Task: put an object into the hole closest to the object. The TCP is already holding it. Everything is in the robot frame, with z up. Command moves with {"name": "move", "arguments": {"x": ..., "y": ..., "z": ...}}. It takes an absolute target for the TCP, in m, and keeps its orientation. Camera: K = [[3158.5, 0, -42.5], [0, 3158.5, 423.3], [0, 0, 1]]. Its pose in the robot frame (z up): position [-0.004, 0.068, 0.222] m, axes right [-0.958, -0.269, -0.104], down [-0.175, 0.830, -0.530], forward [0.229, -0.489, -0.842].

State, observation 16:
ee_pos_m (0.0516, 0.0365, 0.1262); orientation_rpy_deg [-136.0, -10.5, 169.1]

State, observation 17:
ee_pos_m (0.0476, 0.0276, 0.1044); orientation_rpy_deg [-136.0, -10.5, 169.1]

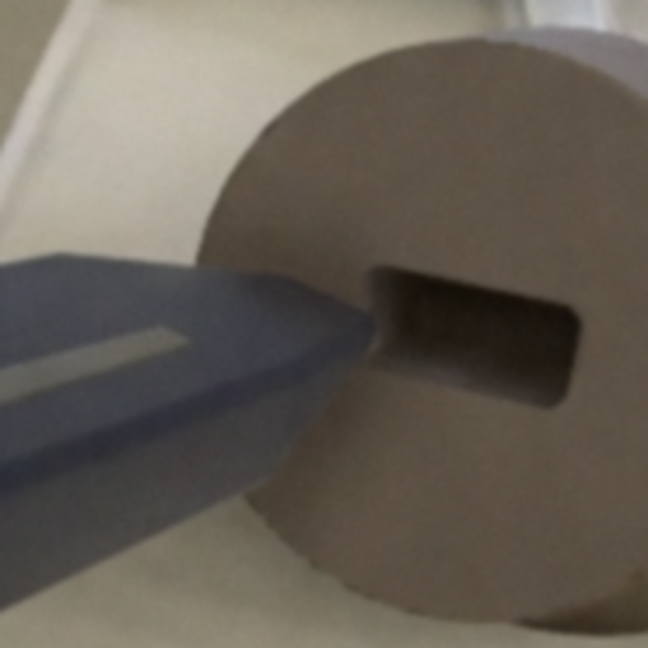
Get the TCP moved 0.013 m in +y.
{"name": "move", "arguments": {"x": 0.0476, "y": 0.0406, "z": 0.1044}}
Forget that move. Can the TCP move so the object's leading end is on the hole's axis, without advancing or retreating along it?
{"name": "move", "arguments": {"x": 0.0384, "y": 0.0286, "z": 0.1054}}
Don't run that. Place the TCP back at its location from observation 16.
{"name": "move", "arguments": {"x": 0.0516, "y": 0.0365, "z": 0.1262}}
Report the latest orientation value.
[-136.0, -10.5, 169.1]
